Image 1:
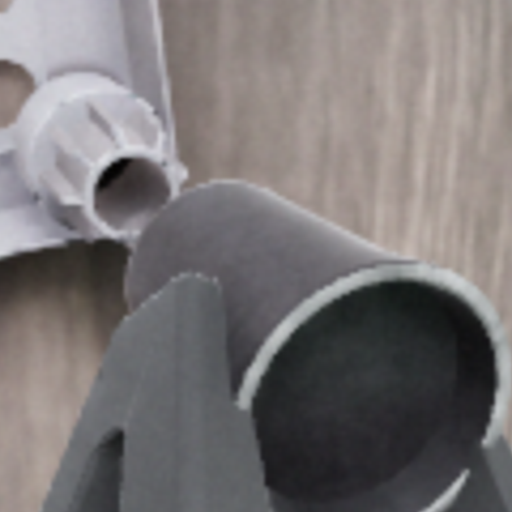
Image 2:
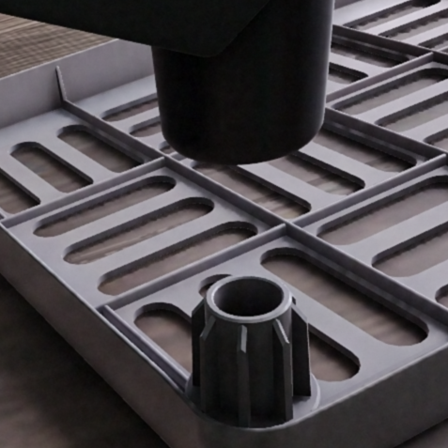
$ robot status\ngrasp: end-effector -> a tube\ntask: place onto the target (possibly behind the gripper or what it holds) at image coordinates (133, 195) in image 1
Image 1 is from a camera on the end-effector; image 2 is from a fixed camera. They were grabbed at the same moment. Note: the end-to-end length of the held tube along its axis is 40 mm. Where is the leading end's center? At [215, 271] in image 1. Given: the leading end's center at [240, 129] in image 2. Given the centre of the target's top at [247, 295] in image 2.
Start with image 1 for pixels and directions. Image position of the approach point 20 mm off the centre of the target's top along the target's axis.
[171, 231]
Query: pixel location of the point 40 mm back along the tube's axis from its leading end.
[380, 418]
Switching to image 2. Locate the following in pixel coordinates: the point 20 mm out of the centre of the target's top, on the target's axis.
[246, 191]
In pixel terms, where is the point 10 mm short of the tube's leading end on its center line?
[239, 64]
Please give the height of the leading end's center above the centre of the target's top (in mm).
31.7 mm
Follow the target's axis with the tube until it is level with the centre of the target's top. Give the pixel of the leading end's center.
[244, 305]
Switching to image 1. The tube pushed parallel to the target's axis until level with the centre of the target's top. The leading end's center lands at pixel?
[147, 206]
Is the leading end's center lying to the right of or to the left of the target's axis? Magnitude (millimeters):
Right, 2.0 mm
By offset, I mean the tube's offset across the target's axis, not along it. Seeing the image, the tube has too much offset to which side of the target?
The right
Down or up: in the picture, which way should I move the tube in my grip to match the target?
up
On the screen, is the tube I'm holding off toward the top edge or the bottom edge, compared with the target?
bottom
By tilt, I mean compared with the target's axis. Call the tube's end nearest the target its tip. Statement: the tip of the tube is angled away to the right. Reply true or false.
false
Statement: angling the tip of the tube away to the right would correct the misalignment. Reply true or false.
true
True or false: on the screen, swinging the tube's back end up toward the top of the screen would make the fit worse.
False
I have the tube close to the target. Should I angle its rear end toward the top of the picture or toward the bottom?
Top
